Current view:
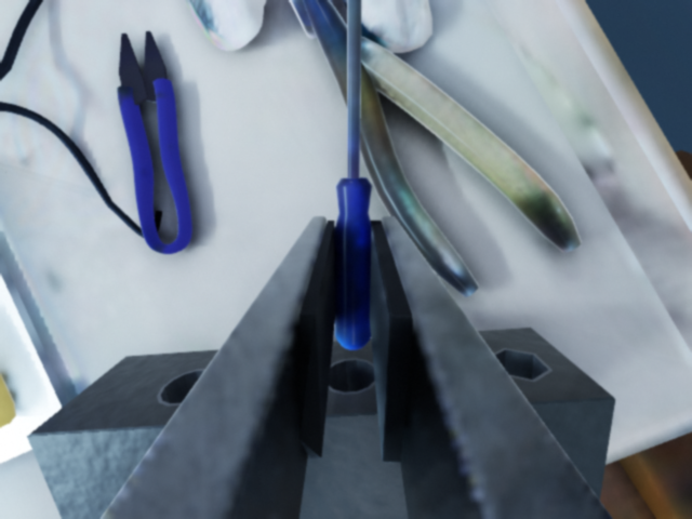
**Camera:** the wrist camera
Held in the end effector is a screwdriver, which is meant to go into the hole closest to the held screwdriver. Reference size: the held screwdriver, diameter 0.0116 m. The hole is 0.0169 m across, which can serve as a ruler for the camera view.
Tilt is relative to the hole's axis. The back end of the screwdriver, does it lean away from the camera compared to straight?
No
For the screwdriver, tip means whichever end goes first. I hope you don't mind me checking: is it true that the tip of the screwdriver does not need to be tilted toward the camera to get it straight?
No
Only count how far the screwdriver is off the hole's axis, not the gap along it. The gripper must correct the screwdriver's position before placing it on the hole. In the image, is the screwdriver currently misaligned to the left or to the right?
To the right
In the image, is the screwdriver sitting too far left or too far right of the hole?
Right
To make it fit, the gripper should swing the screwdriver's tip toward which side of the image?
Right
